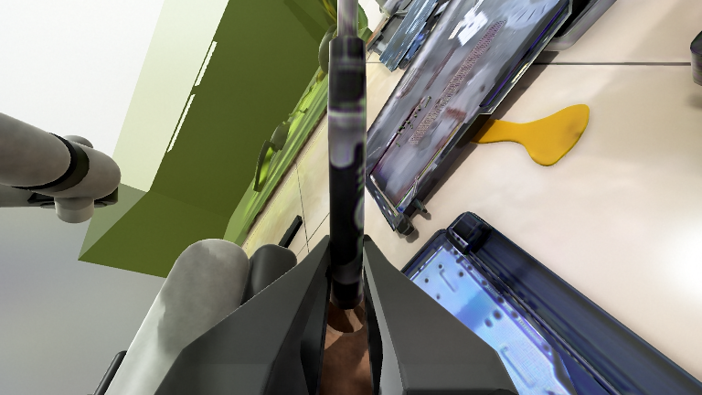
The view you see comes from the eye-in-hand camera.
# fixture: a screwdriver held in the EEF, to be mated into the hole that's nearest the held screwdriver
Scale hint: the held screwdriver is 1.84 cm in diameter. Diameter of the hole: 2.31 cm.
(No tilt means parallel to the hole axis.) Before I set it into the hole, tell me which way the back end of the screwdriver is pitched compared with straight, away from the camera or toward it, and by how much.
Toward the camera by 9°

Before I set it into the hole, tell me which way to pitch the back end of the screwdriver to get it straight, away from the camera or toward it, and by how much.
Away from the camera by 9°

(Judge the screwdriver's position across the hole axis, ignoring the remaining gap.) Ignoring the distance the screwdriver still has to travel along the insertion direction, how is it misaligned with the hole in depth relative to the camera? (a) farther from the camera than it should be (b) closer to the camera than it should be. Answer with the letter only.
a

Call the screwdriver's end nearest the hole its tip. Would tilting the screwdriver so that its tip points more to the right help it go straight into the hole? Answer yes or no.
no

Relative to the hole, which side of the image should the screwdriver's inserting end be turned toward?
Left

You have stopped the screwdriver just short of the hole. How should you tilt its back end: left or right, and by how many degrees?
Right, 8°

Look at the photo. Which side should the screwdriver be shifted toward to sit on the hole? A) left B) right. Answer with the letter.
B
